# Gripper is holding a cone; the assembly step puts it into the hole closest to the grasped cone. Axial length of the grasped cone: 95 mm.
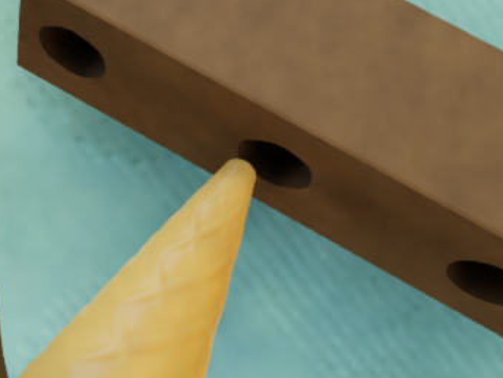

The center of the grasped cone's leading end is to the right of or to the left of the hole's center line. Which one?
Left
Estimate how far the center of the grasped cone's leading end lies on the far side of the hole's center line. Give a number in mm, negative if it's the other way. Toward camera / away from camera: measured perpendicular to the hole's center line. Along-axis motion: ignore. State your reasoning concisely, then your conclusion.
Leading end at [245, 162], hole at [273, 164]
Gap along the axis ≈ 3.5 mm
Pushed straight in, it lands at [253, 146]
Its miss has a component of 7.1 px to the near side
Scale that way ≈ 2.66 px/mm
Offset = 7.1 / 2.66 = 2.7 mm
=> -2.7
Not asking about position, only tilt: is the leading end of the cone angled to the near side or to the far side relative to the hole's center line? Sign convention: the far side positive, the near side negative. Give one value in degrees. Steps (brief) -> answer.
Leading end at [245, 162]
30 mm back along its center line: [159, 314]
If it were straight, that would be at [167, 315]
The difference has a component of 3.6 px to the far side
At about 1.68 px/mm, that's 3.6 / 1.68 = 2.1 mm
Its rear end leans asin(2.1 / 30) = 4° that way, so its leading end points to the near side
=> -4
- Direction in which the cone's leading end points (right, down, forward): [0.52, -0.78, 0.36]
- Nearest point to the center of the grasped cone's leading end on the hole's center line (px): [265, 180]
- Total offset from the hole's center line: 5.2 mm
